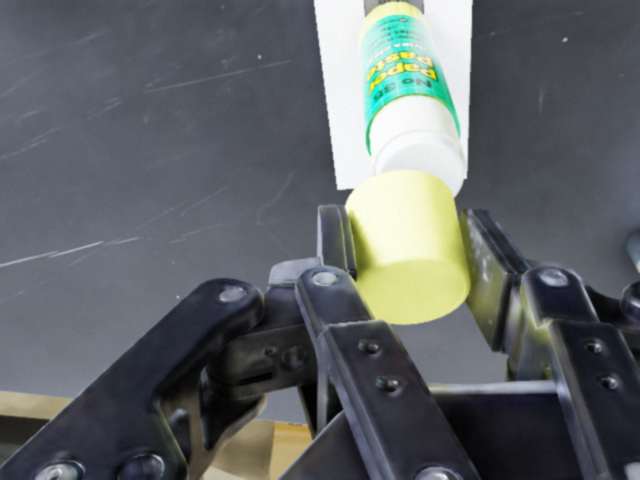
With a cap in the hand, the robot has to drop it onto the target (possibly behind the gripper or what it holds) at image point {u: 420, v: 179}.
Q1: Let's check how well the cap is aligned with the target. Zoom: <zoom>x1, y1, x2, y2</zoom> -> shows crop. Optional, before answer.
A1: <zoom>310, 110, 530, 330</zoom>
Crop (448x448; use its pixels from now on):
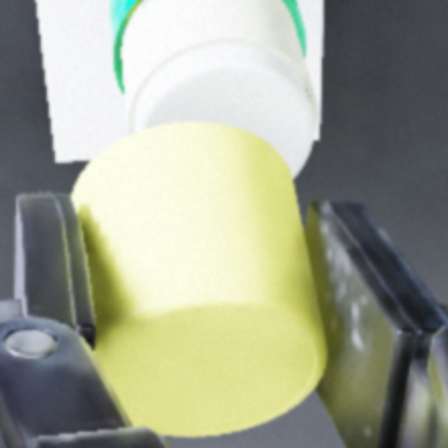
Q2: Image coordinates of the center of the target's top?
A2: (225, 141)
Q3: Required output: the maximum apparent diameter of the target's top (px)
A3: 180
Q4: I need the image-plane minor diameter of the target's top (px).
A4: 146
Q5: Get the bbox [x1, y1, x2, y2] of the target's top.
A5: [136, 63, 315, 213]
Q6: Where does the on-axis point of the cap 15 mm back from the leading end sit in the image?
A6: (193, 286)
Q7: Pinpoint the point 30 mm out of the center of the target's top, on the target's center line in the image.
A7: (250, 276)
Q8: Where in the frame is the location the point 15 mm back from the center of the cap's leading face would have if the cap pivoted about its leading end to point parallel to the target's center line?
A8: (190, 269)
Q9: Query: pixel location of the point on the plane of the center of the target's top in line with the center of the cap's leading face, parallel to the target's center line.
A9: (177, 167)
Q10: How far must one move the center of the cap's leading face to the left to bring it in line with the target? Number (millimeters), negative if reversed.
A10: -7.2
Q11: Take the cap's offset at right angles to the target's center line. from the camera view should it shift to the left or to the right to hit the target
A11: to the right
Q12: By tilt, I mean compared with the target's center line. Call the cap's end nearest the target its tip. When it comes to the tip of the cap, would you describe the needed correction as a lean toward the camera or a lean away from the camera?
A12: Away
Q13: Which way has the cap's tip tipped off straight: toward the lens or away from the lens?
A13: Toward the lens, by 12°.
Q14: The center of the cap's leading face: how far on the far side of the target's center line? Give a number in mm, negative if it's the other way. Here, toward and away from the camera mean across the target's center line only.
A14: 3.0
